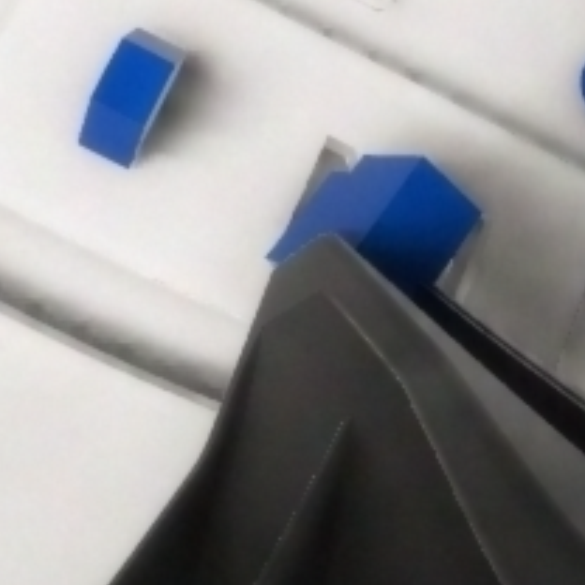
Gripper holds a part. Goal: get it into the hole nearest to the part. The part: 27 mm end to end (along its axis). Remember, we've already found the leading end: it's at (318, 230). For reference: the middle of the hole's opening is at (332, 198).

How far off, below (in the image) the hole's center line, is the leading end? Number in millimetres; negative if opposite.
5.2

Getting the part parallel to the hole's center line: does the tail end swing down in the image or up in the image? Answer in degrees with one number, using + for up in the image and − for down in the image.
5

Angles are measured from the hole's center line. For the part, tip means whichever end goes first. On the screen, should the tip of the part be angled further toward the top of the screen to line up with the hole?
No
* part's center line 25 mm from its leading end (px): (399, 251)
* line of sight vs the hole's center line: 16°
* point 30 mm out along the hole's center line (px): (396, 193)
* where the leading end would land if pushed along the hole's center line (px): (304, 229)
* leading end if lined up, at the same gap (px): (349, 197)
